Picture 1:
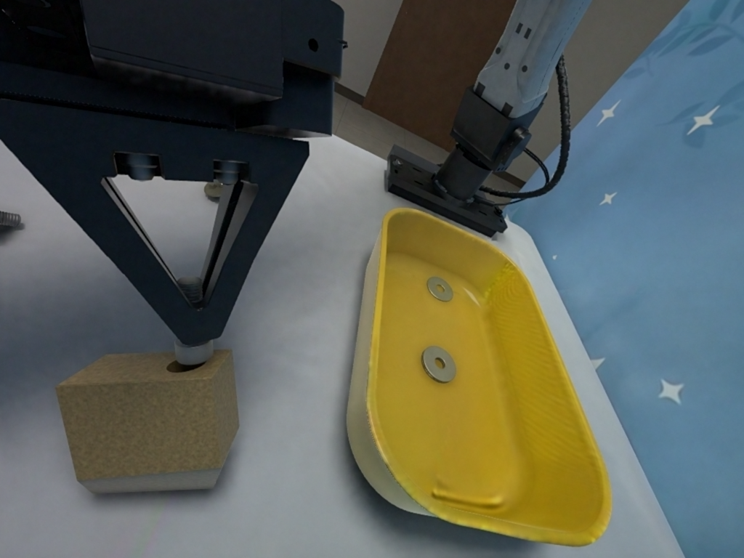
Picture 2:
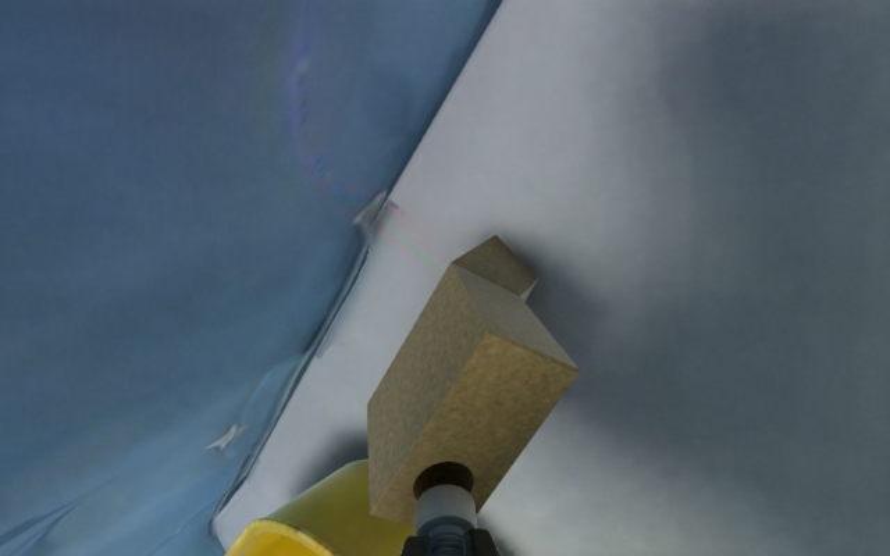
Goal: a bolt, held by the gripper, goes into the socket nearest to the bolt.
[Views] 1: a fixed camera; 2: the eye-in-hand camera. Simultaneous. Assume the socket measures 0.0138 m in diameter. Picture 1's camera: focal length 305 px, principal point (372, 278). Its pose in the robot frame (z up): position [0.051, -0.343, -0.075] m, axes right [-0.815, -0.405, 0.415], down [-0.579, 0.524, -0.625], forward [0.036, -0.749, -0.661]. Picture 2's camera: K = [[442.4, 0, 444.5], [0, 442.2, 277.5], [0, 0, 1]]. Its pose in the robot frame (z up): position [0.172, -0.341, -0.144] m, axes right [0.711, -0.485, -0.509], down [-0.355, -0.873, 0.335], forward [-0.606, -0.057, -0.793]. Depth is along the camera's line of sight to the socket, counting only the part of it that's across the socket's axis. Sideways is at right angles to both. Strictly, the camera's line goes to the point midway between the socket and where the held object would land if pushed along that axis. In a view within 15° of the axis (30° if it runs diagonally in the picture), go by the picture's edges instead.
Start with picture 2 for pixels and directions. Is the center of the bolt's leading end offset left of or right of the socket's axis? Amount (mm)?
0.6 mm left
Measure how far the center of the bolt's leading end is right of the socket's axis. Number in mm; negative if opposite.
-0.6
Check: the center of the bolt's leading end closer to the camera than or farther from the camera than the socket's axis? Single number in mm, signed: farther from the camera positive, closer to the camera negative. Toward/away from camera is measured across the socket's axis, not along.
3.0
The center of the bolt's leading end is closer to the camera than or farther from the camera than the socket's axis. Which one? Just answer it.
Farther
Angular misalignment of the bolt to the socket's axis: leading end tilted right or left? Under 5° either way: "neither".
Right
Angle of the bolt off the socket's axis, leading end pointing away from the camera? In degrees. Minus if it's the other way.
0
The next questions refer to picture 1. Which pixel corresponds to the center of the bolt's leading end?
(195, 356)
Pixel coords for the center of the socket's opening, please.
(187, 363)
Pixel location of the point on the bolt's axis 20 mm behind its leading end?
(191, 311)
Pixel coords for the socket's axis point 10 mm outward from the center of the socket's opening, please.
(184, 340)
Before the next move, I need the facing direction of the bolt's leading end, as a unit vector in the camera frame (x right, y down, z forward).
[-0.11, 0.94, 0.31]
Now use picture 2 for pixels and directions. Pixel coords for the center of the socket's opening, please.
(443, 485)
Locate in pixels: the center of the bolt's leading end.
(445, 504)
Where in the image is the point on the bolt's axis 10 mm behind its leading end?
(447, 547)
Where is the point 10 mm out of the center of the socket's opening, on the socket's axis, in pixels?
(452, 524)
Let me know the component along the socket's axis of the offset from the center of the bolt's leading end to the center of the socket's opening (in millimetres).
2.3
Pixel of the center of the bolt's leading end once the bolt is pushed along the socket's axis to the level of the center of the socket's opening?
(443, 495)
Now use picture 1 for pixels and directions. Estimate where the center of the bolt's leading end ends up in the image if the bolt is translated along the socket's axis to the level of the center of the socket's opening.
(195, 361)
